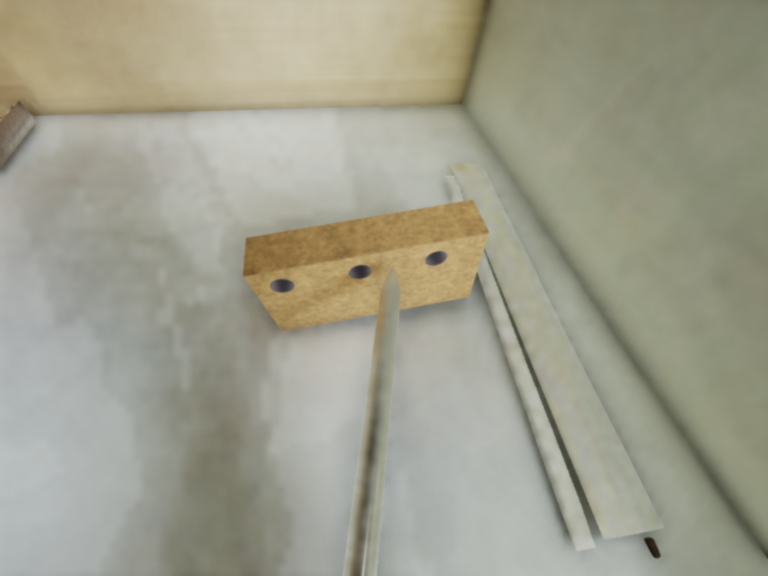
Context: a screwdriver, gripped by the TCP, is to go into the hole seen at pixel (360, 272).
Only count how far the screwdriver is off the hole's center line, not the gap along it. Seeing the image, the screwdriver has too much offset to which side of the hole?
The right
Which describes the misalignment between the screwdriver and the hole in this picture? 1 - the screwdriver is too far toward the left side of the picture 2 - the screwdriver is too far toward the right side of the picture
2
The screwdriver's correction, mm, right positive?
-11 mm
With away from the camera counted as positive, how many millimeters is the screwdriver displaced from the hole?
-6 mm
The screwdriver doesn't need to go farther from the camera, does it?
Yes, it does.
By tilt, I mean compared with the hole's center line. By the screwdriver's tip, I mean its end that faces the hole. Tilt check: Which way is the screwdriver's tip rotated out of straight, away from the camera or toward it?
The tip is rotated 3° away from the camera.
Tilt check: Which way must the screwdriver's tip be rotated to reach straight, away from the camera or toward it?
The tip must be rotated 3° toward the camera.
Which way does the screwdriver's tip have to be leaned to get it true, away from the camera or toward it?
Toward
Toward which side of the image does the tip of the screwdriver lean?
Right
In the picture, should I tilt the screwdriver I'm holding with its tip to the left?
Yes
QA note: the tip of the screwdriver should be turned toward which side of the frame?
Left
